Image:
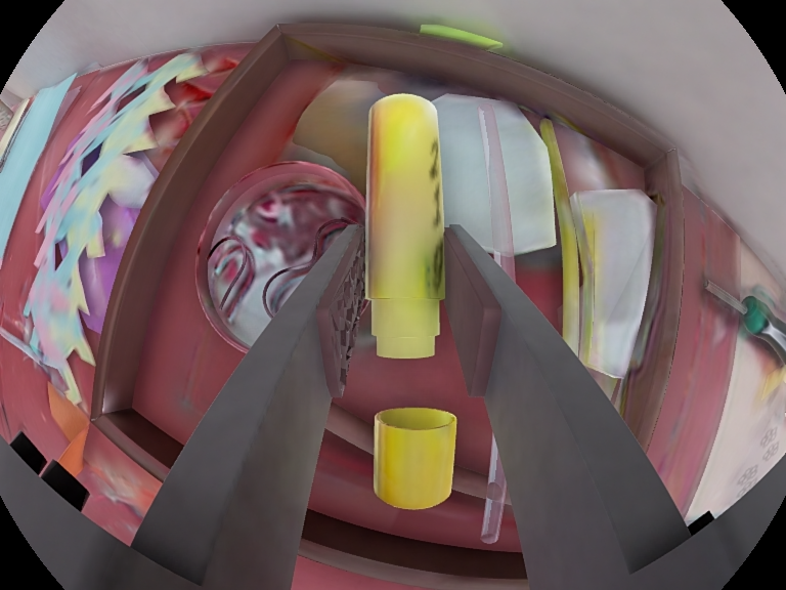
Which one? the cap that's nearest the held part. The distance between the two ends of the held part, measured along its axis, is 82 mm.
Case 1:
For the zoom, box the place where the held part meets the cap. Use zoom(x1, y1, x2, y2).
zoom(220, 60, 620, 460)
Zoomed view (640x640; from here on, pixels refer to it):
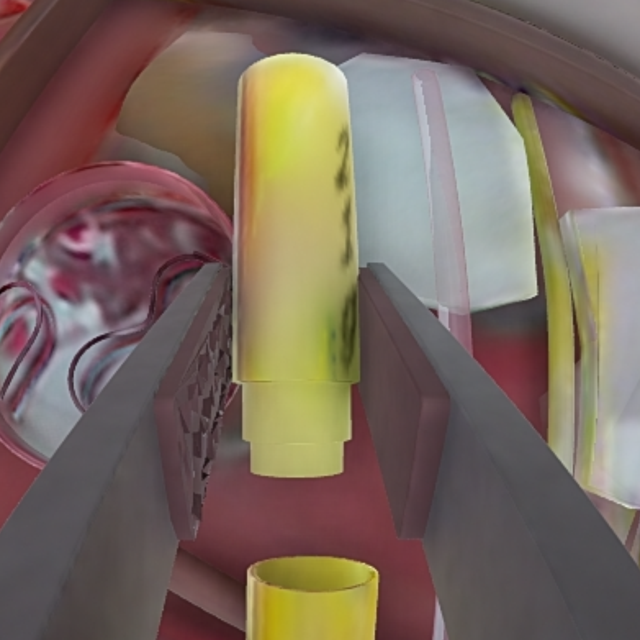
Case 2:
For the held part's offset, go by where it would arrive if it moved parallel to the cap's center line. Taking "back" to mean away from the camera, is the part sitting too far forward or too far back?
too far back
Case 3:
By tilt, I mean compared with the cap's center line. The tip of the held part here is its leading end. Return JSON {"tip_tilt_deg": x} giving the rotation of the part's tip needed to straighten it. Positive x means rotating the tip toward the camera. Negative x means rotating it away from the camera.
{"tip_tilt_deg": 2.5}
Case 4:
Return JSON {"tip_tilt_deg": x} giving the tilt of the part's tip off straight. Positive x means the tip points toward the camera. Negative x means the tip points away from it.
{"tip_tilt_deg": -2.5}
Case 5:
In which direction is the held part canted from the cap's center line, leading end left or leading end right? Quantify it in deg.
1.3 degrees right
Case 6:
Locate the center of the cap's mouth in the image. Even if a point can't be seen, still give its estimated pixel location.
(313, 572)
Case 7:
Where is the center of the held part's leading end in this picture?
(296, 470)
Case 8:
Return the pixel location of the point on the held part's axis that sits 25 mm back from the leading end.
(296, 336)
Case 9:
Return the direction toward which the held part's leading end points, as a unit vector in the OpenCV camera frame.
[0.00, 1.00, -0.06]
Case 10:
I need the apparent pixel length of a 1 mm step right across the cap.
5.4
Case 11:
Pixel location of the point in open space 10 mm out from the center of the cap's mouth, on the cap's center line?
(314, 520)
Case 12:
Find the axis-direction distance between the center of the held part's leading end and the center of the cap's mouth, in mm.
19
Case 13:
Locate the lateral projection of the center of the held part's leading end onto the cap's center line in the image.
(316, 472)
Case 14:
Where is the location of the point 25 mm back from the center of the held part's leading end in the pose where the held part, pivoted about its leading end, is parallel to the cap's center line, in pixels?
(299, 337)
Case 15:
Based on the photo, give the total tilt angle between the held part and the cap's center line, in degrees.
2.9
